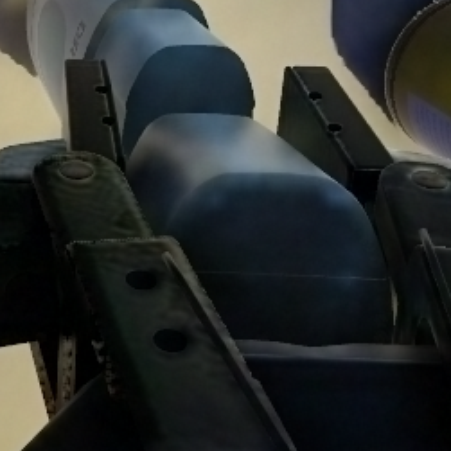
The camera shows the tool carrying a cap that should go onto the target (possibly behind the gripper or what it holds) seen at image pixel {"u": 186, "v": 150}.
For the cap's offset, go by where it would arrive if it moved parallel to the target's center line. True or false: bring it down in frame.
False
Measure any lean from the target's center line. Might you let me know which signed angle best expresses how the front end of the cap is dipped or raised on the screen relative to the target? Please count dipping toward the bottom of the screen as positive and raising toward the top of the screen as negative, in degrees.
+11°
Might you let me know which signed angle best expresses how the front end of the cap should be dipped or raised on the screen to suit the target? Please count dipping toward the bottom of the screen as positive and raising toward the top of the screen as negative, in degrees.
-11°
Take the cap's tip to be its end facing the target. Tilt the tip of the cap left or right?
Left
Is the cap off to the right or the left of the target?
It's off to the left.
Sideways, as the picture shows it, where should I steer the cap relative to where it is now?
Further right
